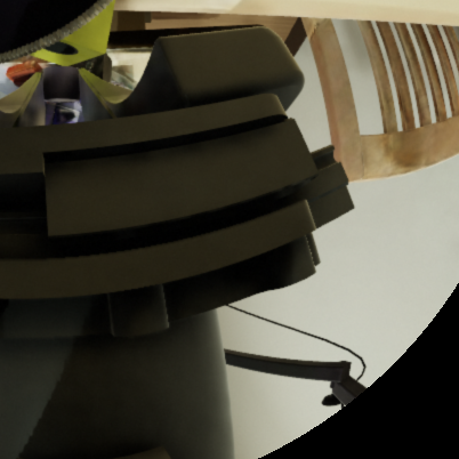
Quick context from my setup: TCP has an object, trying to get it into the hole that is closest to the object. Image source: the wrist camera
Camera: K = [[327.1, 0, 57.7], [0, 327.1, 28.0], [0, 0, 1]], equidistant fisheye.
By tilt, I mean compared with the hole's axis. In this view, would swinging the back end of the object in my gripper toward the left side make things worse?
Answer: No
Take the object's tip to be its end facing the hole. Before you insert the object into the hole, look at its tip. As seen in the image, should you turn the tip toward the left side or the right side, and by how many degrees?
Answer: The right side, 12 degrees
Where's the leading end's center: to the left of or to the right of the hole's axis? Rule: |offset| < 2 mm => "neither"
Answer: Right
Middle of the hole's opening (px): [57, 47]
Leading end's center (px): [61, 69]
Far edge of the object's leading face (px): [60, 73]
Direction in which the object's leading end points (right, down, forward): [0.02, -0.94, 0.33]
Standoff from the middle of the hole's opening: 11.7 mm
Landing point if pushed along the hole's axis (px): [67, 47]
